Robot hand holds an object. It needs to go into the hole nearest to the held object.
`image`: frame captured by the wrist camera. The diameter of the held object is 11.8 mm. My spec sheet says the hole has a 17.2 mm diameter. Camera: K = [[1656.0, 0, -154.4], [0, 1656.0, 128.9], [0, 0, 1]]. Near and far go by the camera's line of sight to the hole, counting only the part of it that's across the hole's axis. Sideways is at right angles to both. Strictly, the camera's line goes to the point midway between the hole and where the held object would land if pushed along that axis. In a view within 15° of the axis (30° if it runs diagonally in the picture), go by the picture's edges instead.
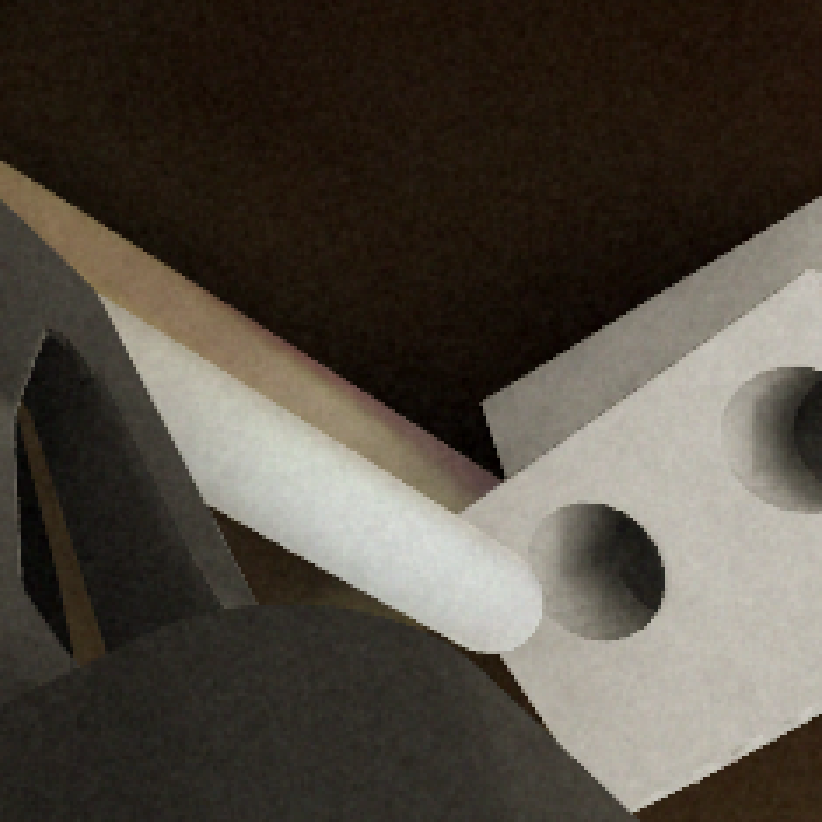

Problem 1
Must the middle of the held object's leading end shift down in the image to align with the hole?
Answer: no
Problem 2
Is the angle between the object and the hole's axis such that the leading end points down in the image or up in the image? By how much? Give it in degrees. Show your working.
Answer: Leading end at (497, 604)
50 mm back along its center line: (260, 464)
If it were straight, that would be at (265, 652)
The difference has a component of 185.7 px up in the image
At about 11.26 px/mm, that's 185.7 / 11.26 = 16.5 mm
Its tail end leans asin(16.5 / 50) = 19° that way, so its leading end points down in the image
Final answer: down, 19°
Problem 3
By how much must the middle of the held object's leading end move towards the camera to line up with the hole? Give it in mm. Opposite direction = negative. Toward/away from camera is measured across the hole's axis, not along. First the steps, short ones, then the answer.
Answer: Leading end at (497, 604), hole at (593, 571)
Gap along the axis ≈ 34.0 mm
Pushed straight in, it lands at (611, 581)
Its miss has a component of 13.5 px closer to the camera
Scale that way ≈ 7.81 px/mm
Offset = 13.5 / 7.81 = 1.7 mm
Final answer: -1.7
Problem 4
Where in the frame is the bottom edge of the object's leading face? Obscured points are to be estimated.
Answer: (506, 655)
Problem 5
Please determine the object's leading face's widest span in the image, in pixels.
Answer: 101 px
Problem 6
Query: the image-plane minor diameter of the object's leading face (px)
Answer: 97 px
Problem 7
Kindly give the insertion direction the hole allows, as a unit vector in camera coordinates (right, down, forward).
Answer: [0.70, 0.11, 0.70]
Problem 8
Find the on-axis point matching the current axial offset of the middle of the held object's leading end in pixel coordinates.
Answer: (478, 592)
